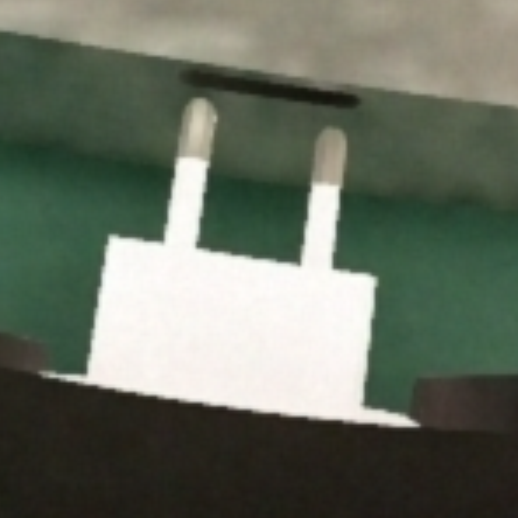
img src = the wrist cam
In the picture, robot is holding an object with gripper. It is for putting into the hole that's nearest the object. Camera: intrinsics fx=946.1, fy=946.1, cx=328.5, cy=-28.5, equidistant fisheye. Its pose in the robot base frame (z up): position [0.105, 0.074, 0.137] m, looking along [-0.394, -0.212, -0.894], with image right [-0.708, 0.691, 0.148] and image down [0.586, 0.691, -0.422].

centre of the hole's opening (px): [269, 89]
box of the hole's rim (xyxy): [175, 71, 363, 107]
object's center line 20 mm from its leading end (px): [247, 278]
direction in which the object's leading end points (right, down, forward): [0.12, -0.93, 0.34]
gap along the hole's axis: 3 mm
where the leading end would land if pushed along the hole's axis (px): [272, 90]
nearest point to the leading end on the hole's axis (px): [266, 115]
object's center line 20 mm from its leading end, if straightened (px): [250, 277]
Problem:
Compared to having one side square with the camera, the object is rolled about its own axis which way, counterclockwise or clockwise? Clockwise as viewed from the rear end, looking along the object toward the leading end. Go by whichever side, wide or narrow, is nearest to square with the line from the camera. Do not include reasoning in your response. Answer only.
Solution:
clockwise
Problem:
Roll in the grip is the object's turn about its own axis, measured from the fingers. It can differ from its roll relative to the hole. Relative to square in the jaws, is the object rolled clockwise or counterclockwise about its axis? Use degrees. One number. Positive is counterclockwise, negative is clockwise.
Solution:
-20.2
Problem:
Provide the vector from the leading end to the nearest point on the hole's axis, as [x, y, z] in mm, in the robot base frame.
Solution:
[0.2, -0.3, -0.1]
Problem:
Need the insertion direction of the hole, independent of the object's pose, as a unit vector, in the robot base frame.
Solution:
[-0.76, -0.65, 0.00]
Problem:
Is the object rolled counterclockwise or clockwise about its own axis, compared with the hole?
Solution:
clockwise
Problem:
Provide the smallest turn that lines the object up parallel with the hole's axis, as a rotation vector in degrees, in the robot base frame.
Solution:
[4, -5, 1]
